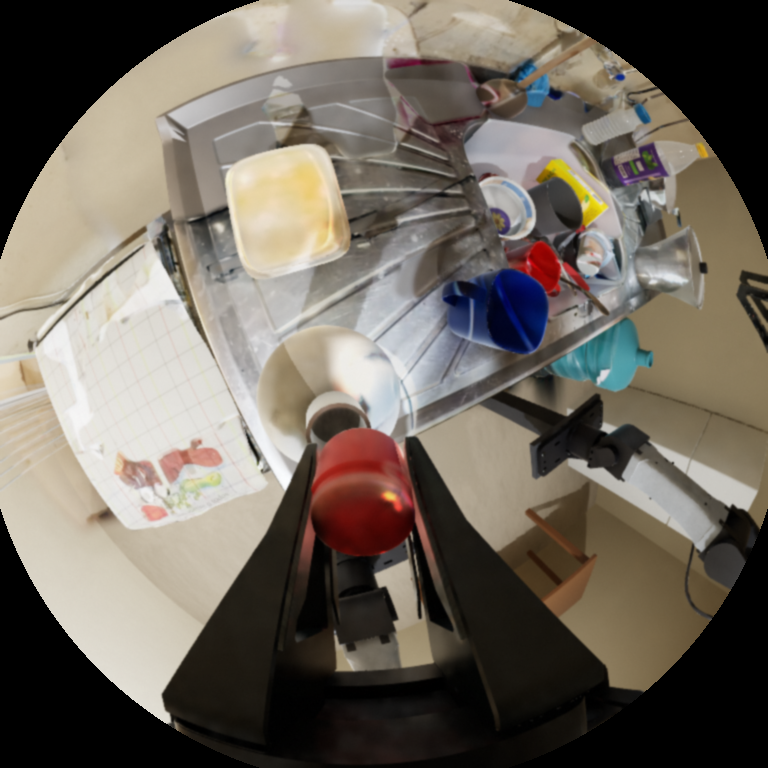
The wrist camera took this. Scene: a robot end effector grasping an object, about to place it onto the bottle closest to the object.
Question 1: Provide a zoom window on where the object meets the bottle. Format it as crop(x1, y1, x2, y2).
crop(240, 350, 450, 560)
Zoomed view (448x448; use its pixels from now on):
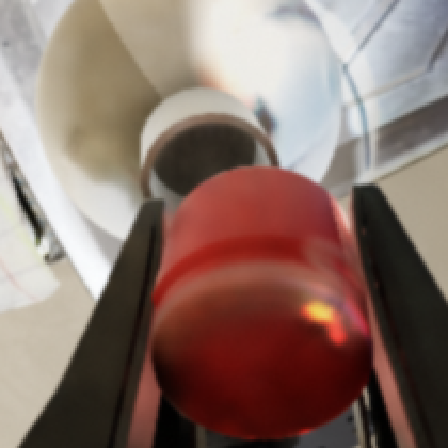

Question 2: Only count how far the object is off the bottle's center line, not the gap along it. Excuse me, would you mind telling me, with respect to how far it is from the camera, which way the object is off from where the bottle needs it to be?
Too far from the camera

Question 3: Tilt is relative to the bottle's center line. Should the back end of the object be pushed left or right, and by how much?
Right, 10°

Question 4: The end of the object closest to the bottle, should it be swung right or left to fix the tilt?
It should be swung left.

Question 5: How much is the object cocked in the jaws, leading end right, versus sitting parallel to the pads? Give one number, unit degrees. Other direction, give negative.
0

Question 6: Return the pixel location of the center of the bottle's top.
(211, 180)

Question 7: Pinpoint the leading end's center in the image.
(260, 245)

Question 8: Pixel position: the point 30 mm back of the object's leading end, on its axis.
(263, 378)

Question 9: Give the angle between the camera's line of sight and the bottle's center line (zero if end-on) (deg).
24°

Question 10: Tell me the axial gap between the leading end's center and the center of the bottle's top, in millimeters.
7.1 mm

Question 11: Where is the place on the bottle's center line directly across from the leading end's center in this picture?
(217, 199)

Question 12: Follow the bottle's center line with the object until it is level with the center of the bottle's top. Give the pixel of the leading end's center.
(251, 224)
